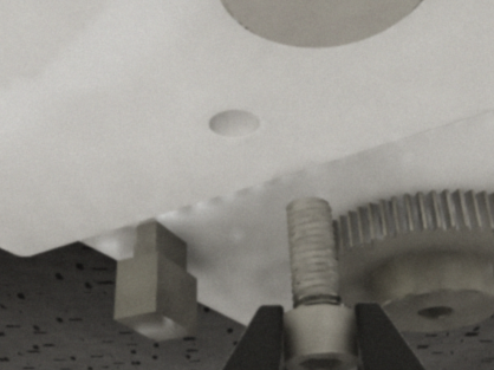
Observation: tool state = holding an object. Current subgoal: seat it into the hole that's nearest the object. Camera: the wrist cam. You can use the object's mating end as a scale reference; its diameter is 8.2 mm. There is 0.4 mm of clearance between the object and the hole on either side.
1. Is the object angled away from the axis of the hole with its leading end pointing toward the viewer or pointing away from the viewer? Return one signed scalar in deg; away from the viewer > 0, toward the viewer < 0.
0
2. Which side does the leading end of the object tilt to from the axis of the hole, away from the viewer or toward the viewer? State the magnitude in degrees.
0 degrees
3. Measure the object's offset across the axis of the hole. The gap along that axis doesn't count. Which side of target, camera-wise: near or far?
Far.
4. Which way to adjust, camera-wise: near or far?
Near.
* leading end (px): x=308, y=207
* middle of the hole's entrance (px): x=234, y=125
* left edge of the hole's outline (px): x=209, y=126
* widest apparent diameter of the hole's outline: 50 px
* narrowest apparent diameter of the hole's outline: 27 px
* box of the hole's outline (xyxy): [209, 110, 259, 138]
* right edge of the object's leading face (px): x=331, y=206
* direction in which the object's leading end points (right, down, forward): [-0.02, -0.86, 0.51]
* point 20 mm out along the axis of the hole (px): x=237, y=225
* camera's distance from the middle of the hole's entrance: 13.5 cm
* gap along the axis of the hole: 13 mm
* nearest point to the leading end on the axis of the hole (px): x=236, y=186
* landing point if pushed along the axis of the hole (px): x=303, y=148
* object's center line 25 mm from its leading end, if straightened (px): x=319, y=343
